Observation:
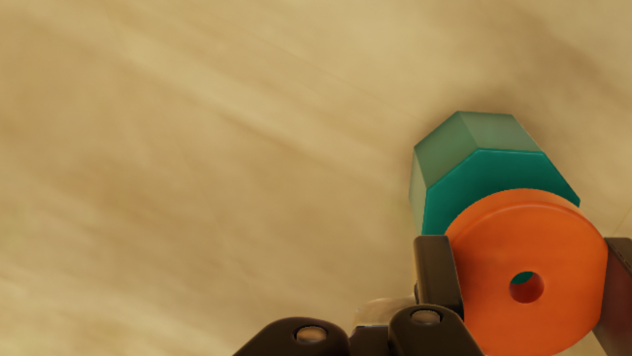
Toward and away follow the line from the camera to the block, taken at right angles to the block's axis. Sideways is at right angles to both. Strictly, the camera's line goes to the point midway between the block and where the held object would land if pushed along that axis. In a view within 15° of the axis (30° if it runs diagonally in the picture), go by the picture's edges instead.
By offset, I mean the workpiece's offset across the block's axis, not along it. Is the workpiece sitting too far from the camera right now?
Yes
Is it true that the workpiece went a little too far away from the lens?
Yes
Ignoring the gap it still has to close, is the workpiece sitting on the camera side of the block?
No
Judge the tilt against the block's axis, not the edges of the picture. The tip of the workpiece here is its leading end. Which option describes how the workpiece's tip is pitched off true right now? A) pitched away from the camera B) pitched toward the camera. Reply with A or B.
A
